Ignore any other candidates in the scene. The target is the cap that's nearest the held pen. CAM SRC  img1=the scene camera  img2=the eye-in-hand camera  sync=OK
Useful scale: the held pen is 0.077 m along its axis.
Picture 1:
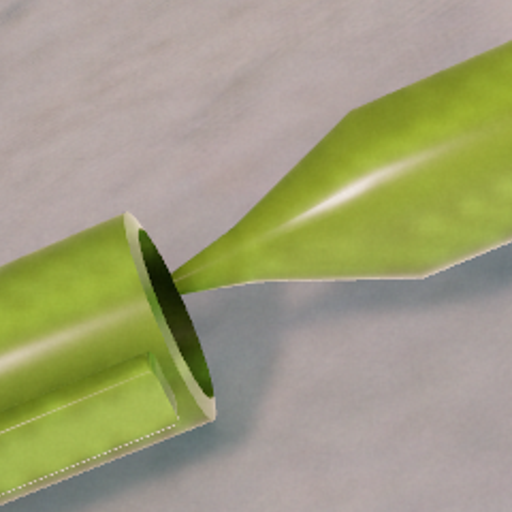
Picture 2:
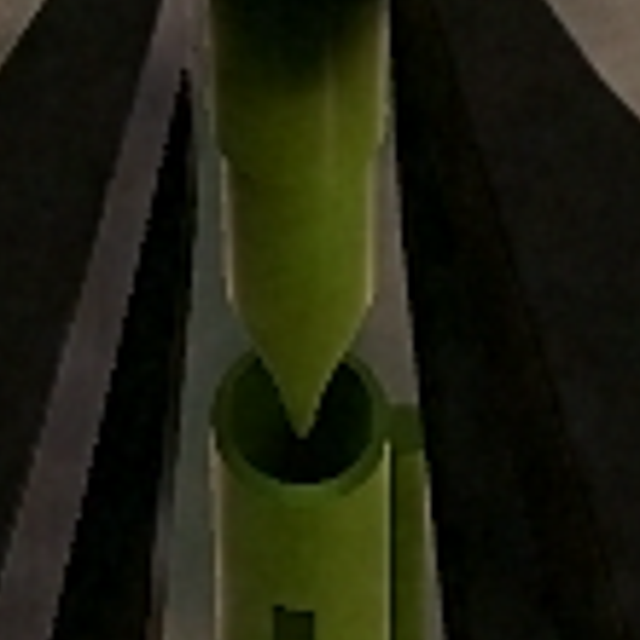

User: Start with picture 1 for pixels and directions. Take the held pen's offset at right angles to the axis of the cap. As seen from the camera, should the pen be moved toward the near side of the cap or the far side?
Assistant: far
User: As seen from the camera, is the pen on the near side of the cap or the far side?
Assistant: near
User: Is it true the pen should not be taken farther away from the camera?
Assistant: No
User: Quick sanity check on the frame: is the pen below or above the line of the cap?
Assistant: Above
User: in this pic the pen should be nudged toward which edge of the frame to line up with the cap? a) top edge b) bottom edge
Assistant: b
